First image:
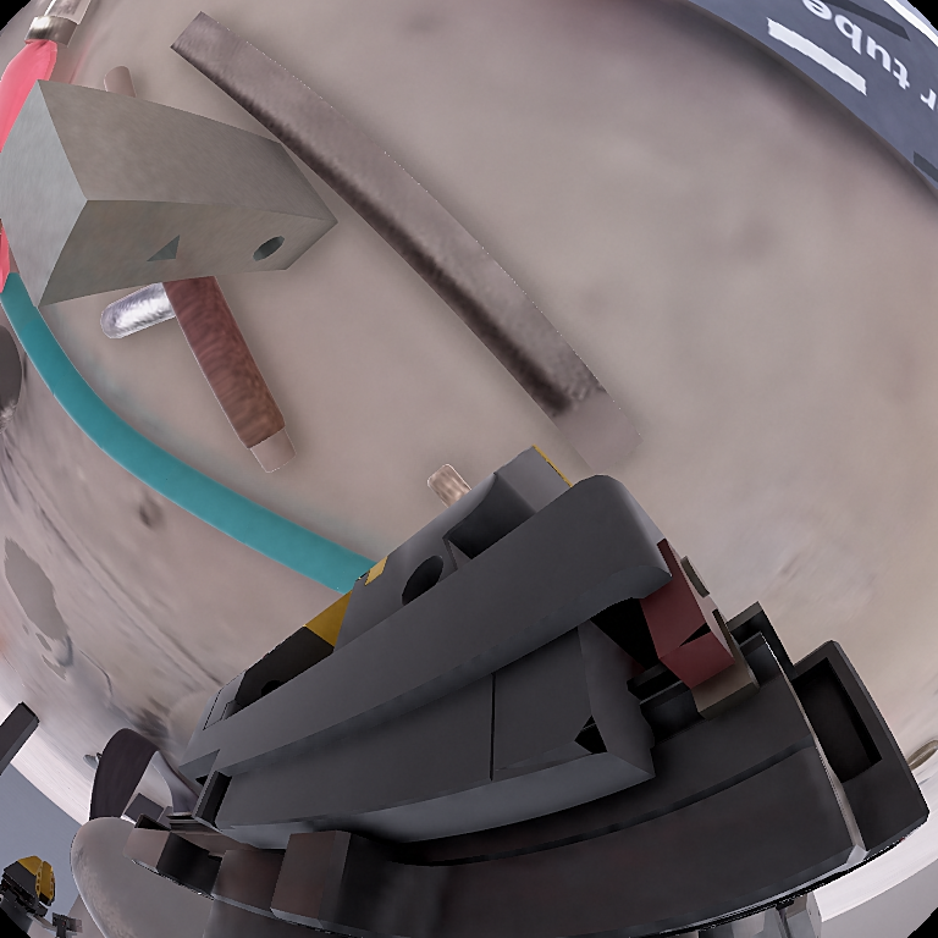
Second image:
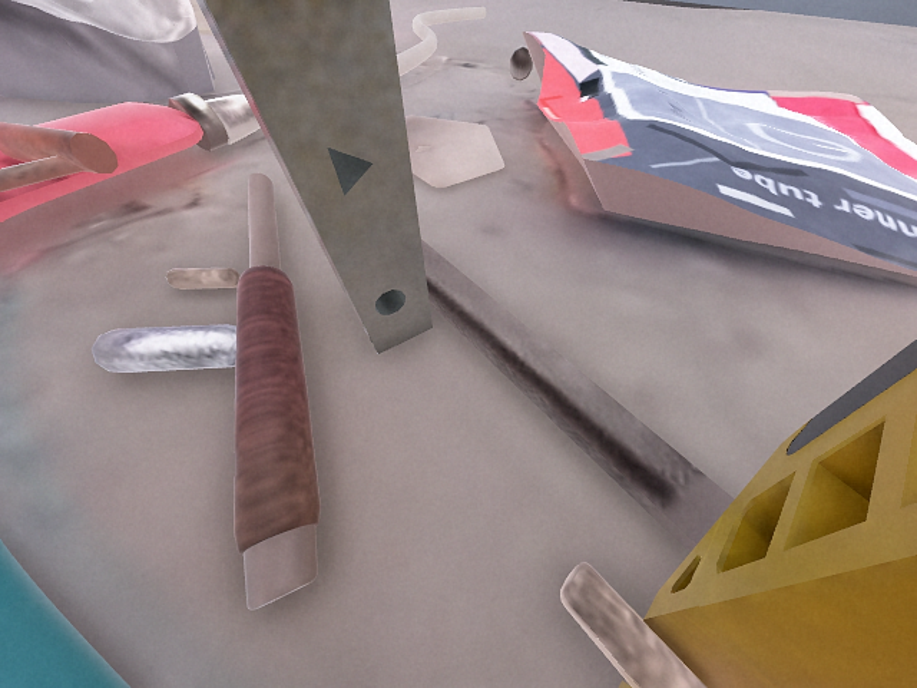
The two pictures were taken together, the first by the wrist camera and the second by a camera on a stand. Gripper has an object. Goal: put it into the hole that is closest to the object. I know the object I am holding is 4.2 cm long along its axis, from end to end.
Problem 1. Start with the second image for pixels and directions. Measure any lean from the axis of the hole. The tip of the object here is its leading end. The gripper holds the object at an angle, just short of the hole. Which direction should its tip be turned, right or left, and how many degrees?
Right, 12 degrees

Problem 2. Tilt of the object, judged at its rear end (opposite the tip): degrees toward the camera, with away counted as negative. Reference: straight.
8°

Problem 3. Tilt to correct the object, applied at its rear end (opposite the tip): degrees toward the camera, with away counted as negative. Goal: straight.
-8°

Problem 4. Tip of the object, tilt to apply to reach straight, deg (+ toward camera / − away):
8°

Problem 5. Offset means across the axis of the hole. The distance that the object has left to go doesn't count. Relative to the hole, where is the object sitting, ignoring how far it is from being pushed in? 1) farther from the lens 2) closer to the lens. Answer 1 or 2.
1

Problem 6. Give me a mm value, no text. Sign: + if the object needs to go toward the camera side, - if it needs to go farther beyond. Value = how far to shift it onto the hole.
3
